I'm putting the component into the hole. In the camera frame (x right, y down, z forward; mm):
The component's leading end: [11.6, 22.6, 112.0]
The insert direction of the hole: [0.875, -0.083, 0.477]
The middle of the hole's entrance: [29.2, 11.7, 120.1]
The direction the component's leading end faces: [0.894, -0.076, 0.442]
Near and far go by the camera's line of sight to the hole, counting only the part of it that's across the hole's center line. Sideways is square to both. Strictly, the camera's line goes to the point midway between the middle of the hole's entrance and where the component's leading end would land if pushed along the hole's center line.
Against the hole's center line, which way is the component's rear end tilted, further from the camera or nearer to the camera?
Further
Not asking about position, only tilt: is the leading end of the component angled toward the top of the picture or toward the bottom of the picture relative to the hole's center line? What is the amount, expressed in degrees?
1 degree down
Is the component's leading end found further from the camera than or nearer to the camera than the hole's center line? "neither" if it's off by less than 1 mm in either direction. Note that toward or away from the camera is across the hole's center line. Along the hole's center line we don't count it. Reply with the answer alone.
Further
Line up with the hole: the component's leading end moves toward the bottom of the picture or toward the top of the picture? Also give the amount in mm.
8.6 mm up
